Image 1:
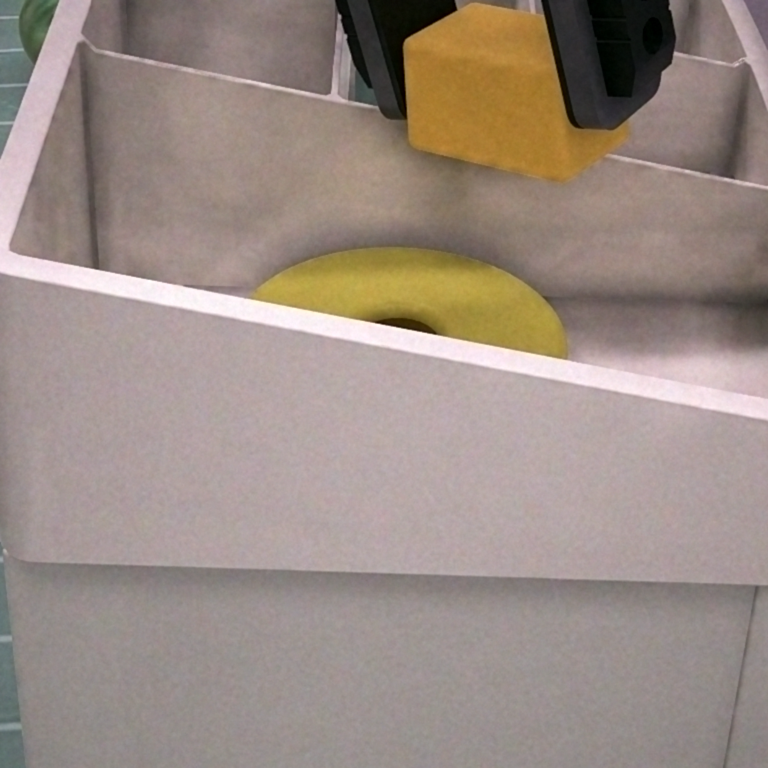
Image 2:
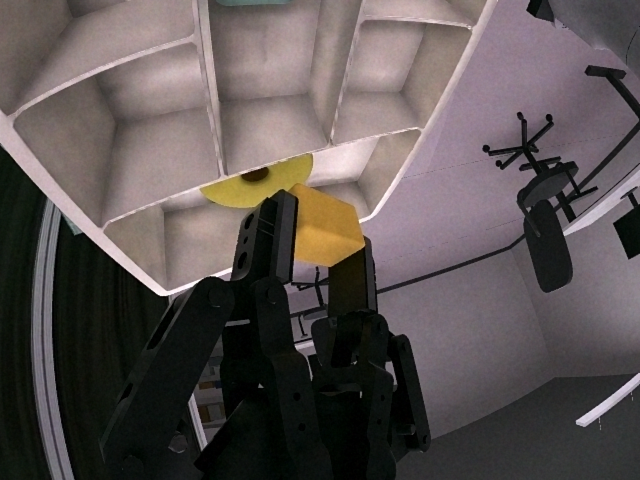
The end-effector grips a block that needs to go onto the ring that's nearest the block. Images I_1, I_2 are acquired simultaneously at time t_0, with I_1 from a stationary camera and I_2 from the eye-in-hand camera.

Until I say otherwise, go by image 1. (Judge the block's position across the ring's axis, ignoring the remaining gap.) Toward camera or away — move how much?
15.4 mm toward the camera.
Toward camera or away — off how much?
15.4 mm away from the camera.
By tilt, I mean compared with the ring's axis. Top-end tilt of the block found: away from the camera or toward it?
The top end is tilted 4° away from the camera.
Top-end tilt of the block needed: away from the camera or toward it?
The top end needs tilting 4° toward the camera.
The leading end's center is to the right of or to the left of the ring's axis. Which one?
right
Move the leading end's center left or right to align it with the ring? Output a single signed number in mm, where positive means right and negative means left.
-20.7
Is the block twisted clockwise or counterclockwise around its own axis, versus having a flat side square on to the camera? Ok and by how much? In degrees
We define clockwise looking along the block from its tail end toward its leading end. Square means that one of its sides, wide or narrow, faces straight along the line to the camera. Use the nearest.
34° clockwise
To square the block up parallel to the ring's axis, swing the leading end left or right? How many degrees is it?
5° left
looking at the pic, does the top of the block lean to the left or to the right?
left
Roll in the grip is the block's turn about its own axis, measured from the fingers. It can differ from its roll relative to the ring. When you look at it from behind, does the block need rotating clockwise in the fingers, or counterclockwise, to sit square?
clockwise
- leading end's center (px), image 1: (518, 145)
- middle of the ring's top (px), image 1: (399, 328)
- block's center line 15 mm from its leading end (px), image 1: (516, 71)
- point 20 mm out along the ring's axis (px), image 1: (403, 239)
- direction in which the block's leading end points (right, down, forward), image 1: [0.06, 0.86, 0.51]
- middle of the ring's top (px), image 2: (255, 176)
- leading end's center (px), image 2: (311, 207)
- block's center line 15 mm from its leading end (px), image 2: (316, 235)
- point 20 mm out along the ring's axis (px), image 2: (261, 207)
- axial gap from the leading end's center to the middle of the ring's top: 32.9 mm
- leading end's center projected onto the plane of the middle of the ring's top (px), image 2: (295, 153)
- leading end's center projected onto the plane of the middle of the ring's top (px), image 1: (507, 292)
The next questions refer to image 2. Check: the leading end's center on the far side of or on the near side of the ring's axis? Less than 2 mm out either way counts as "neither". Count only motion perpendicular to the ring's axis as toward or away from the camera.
near side
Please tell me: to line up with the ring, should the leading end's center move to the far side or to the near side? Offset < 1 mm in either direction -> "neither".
far side
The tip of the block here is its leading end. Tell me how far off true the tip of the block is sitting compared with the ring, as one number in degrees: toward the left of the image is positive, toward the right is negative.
-5°
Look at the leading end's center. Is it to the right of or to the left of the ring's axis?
right
